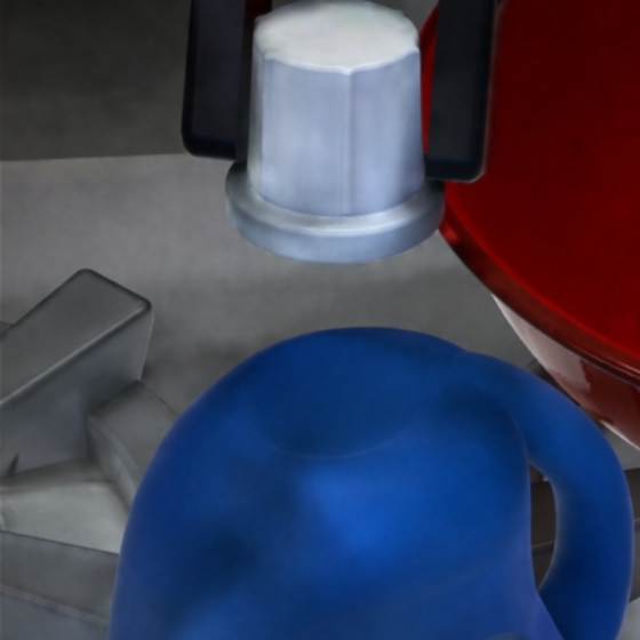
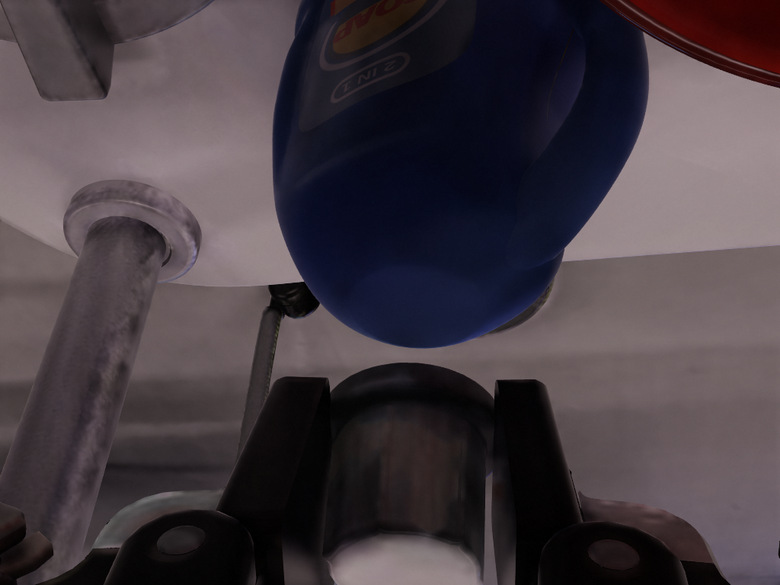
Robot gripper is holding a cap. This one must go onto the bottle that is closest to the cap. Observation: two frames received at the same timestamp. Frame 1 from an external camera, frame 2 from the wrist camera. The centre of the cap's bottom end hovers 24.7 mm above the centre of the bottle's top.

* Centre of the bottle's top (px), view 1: (334, 392)
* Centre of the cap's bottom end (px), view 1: (335, 211)
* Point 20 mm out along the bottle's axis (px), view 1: (327, 268)
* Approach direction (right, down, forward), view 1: [-0.02, 0.75, 0.66]
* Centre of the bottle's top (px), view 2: (418, 308)
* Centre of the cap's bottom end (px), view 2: (411, 422)
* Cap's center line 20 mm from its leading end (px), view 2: (404, 546)
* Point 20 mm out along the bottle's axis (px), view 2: (411, 413)
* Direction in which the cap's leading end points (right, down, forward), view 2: [0.06, -0.68, 0.73]
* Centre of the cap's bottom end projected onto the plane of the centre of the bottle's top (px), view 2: (420, 288)
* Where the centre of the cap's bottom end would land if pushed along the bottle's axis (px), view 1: (343, 364)
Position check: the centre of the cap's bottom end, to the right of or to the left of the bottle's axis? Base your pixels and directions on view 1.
Right
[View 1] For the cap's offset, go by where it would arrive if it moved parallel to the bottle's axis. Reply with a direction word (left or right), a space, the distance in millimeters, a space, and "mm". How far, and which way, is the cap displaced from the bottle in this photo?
right 1 mm
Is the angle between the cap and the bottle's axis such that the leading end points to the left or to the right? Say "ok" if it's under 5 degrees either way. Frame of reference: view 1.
ok
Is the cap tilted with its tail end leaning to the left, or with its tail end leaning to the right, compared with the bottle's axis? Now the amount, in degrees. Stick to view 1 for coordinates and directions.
Right, 3 degrees
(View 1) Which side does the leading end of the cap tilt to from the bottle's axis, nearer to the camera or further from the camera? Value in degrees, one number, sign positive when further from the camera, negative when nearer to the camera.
-9
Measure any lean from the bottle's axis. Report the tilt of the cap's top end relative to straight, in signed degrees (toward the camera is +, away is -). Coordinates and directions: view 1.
-9°
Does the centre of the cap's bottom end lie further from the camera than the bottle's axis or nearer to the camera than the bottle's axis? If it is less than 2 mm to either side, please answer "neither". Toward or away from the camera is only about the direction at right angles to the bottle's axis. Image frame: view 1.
Further
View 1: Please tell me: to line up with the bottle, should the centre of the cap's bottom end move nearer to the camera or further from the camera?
Nearer
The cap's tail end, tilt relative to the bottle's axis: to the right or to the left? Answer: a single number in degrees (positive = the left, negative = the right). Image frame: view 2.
-1
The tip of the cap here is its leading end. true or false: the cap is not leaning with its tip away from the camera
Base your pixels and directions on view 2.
false
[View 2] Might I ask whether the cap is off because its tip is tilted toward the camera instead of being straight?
No
